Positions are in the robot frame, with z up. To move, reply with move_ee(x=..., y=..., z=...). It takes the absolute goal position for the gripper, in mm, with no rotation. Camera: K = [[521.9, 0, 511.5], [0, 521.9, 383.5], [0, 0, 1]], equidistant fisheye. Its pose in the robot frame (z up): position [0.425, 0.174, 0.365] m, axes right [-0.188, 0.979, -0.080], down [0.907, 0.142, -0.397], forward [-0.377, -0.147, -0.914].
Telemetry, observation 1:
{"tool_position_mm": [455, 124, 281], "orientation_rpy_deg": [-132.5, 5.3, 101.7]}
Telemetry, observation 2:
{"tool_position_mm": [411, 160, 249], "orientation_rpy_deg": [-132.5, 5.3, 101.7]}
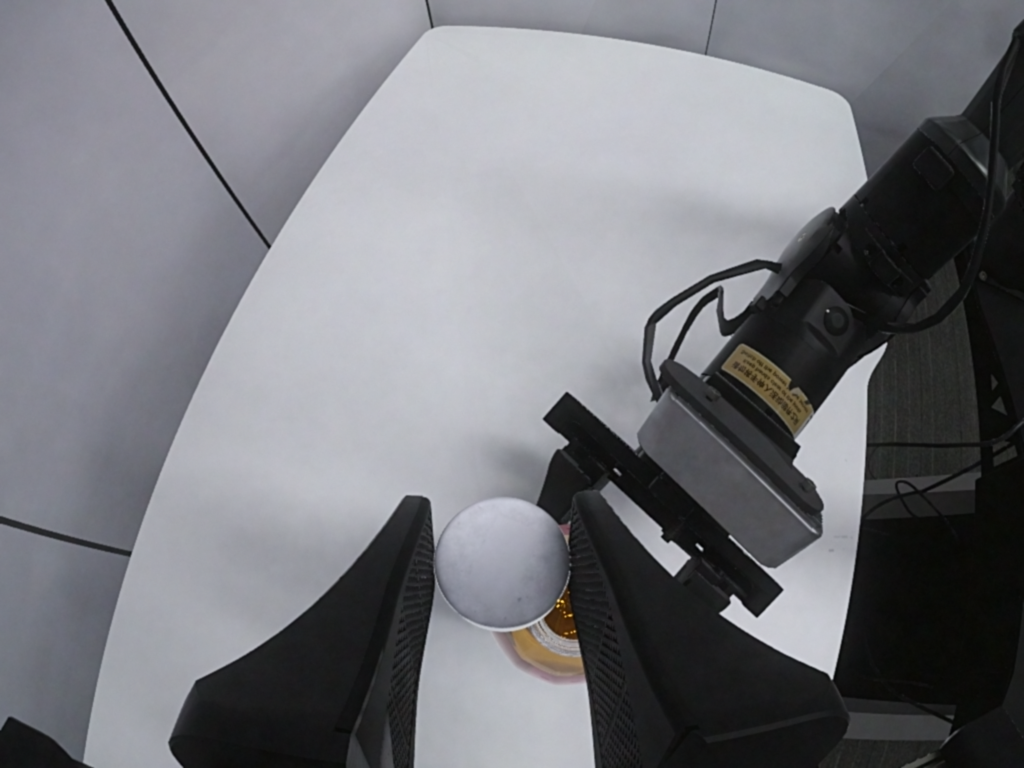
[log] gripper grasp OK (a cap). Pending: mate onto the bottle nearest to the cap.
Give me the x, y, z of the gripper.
[411, 160, 249]
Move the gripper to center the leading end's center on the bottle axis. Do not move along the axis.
move_ee(x=418, y=180, z=249)
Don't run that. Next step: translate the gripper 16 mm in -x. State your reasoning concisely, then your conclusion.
Now at [411, 160, 249]
Move by [-16, 0, 0]
x: 411 - 16 = 395
y: 160 + 0 = 160
z: 249 + 0 = 249
=> move_ee(x=395, y=160, z=249)
